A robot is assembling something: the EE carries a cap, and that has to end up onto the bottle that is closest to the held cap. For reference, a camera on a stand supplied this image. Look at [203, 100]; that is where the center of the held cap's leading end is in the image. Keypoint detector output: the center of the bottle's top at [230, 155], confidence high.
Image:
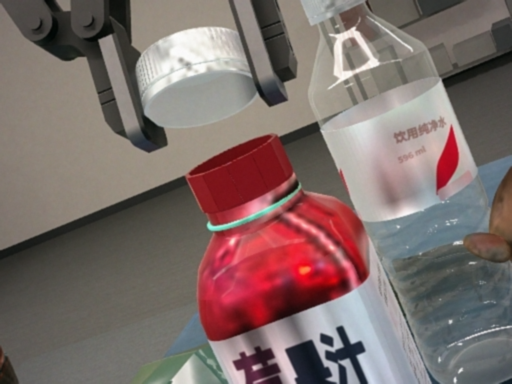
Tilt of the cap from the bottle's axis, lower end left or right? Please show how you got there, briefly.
Lower end at [203, 100]
10 mm back along its center line: [196, 74]
If it were straight, that would be at [190, 73]
The difference has a component of 4.7 px right
At about 3.01 px/mm, that's 4.7 / 3.01 = 1.6 mm
Its rear end leans asin(1.6 / 10) = 9° that way, so its lower end points left
Answer: Left
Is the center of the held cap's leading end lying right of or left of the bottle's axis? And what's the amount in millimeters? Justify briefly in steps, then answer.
Lower end at [203, 100], bottle at [230, 155]
Gap along the axis ≈ 20.2 mm
Pushed straight on, it lands at [229, 155]
Its miss has a component of 1.2 px left
Scale that way ≈ 2.97 px/mm
Offset = 1.2 / 2.97 = 0.4 mm
Answer: Left, 0.4 mm
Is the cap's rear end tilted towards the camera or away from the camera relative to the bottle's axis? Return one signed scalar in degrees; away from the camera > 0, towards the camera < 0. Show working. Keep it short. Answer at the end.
If it were straight, the cap would be seen about 87° from end-on
It's seen about 115° from end-on
Its rear end leans 115 - 87 = 28° away from the camera, so its lower end points towards the camera
Answer: +28
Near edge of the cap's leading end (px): [197, 74]
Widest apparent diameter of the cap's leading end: 121 px
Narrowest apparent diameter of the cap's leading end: 51 px
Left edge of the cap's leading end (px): [146, 118]
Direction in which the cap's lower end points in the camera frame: [0.26, 0.92, -0.30]
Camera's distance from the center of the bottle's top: 26.3 cm
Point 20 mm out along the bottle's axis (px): [204, 100]
